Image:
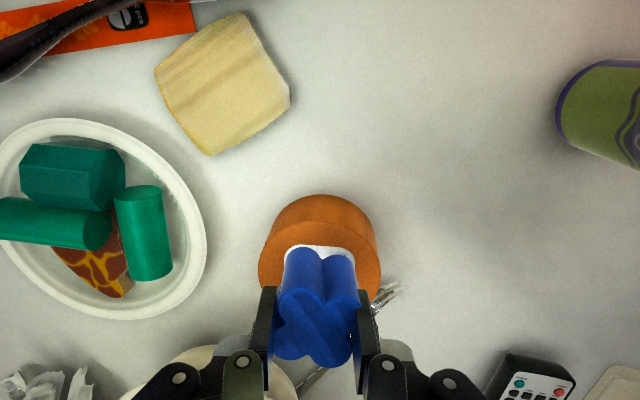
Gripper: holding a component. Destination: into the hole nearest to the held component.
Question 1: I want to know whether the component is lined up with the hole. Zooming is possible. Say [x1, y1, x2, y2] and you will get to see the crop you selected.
[200, 140, 450, 390]
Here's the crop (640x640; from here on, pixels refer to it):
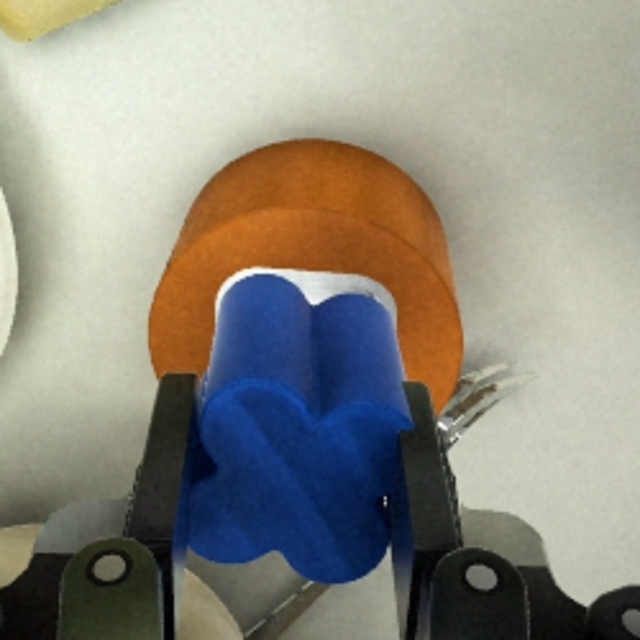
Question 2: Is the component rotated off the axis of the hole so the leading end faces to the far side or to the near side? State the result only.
Far side
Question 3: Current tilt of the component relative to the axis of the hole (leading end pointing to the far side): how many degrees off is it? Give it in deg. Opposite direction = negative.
6
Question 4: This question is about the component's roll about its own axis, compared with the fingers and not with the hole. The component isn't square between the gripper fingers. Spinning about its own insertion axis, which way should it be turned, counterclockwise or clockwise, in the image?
counterclockwise
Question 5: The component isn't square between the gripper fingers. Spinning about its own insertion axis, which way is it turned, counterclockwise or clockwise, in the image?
clockwise
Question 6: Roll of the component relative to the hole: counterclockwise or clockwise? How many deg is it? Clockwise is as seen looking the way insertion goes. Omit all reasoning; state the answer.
Clockwise, 11 degrees
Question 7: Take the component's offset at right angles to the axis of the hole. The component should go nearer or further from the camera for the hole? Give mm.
Further, 16.1 mm.
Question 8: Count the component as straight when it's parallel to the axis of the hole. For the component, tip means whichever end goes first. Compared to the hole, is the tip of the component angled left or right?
Left.
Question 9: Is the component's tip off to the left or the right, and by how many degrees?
The left, 3°
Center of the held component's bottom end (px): (296, 361)
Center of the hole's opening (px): (303, 349)
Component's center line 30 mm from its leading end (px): (295, 452)
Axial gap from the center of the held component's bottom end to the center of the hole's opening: 27.3 mm
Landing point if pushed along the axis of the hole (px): (304, 290)
